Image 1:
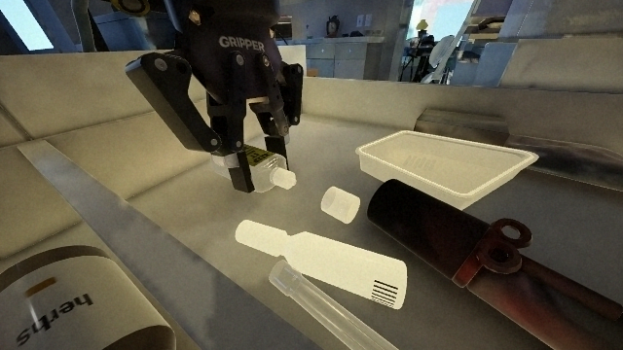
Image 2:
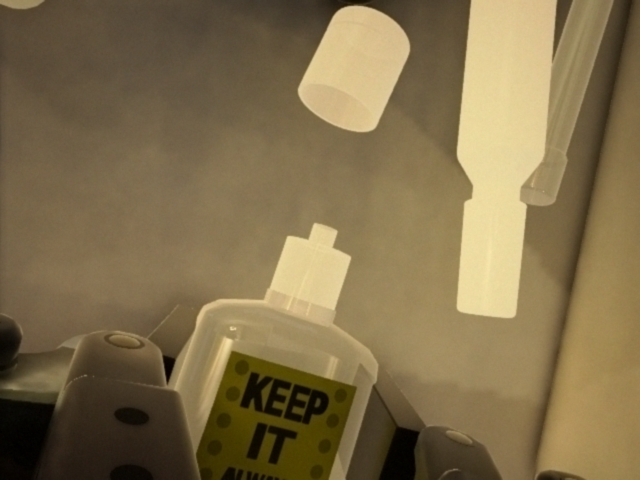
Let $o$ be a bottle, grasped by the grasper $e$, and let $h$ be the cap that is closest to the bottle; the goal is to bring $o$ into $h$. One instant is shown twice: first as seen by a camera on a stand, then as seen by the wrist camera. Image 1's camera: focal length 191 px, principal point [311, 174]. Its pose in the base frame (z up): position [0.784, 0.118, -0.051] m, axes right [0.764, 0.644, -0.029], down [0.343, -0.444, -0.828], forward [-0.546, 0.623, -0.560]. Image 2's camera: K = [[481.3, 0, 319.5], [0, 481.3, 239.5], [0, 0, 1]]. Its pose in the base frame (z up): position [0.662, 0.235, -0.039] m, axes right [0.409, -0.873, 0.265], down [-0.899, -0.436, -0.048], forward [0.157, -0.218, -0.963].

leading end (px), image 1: [294, 182]
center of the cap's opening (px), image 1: [329, 198]
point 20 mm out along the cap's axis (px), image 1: [310, 189]
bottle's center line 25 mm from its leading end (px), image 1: [273, 174]
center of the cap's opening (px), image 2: [337, 108]
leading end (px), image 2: [325, 227]
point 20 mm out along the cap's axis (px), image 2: [305, 175]
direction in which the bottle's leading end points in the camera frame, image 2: [0.31, -0.94, 0.12]
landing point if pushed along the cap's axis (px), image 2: [376, 115]
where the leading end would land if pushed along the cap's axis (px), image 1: [322, 197]
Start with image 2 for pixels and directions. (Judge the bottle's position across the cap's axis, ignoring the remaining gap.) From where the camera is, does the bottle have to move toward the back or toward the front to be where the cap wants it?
back
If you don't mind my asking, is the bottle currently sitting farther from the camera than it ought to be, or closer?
closer
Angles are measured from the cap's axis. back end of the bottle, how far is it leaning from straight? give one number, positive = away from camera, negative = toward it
+2°
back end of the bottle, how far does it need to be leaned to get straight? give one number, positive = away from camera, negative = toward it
-2°
